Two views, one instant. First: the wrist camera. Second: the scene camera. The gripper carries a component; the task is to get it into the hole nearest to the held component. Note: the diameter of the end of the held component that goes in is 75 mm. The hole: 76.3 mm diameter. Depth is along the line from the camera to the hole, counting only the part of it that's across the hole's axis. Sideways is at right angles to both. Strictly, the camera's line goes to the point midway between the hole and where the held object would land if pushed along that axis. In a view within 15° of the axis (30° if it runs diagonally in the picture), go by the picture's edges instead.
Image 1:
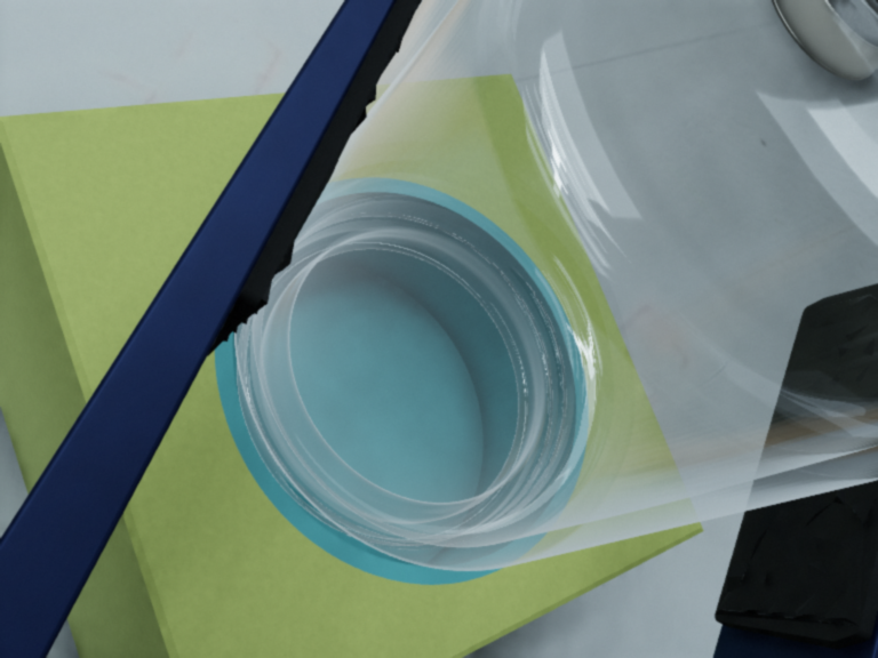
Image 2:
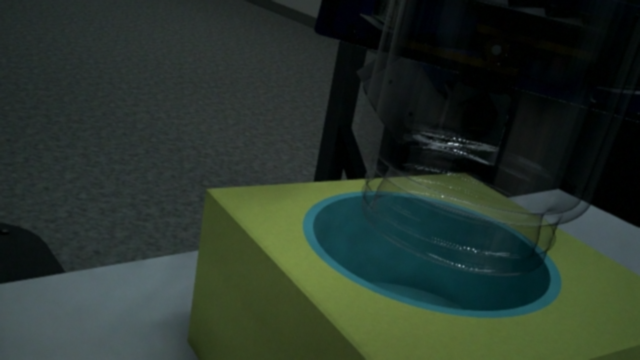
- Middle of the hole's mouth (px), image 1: (420, 368)
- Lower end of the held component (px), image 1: (392, 383)
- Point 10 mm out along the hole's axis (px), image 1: (445, 352)
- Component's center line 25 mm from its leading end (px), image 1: (455, 341)
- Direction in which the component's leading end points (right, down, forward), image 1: [-0.46, 0.32, 0.83]
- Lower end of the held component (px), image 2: (450, 230)
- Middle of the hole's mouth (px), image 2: (430, 244)
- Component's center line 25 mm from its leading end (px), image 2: (472, 159)
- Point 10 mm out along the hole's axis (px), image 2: (437, 216)
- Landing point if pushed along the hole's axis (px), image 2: (448, 239)
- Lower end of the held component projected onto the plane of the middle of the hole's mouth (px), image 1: (384, 388)
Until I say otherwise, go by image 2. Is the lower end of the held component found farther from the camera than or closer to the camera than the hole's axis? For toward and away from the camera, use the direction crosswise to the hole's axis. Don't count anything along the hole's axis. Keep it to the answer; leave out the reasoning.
Farther
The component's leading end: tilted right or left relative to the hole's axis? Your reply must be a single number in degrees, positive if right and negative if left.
-2.1
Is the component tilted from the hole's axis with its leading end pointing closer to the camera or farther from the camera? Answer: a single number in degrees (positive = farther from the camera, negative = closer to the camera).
-1.8
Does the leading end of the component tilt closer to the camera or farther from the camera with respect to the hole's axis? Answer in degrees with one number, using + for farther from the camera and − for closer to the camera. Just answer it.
-1.8
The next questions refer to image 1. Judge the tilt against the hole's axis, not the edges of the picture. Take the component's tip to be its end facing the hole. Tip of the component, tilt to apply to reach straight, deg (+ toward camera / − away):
2.6°
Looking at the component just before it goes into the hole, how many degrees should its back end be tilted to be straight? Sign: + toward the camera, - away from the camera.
-2.6°
